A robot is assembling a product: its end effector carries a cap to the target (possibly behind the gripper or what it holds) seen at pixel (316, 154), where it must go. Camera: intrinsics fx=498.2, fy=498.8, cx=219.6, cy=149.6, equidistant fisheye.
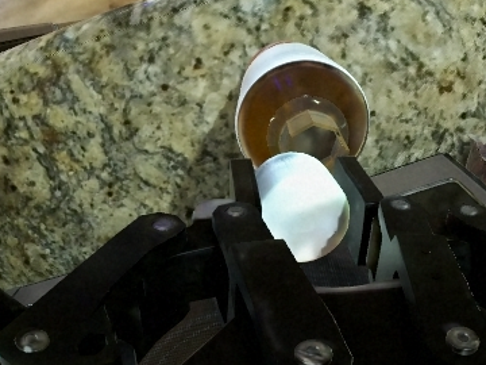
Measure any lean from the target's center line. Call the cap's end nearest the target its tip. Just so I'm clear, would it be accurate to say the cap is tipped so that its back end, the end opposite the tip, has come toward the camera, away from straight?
No
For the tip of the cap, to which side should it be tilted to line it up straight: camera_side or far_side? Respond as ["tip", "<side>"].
["tip", "far_side"]
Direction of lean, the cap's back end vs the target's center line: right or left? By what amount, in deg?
right, 4°
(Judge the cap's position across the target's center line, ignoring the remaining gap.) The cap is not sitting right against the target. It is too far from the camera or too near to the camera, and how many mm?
Too far from the camera, by 6.3 mm.
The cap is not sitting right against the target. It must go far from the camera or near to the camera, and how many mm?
Near to the camera, by 6.3 mm.
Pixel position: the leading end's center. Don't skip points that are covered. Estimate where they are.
(290, 193)
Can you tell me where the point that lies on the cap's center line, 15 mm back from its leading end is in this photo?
(298, 211)
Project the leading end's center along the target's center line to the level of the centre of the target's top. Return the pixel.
(288, 179)
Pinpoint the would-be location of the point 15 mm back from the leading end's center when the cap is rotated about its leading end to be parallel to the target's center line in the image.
(294, 210)
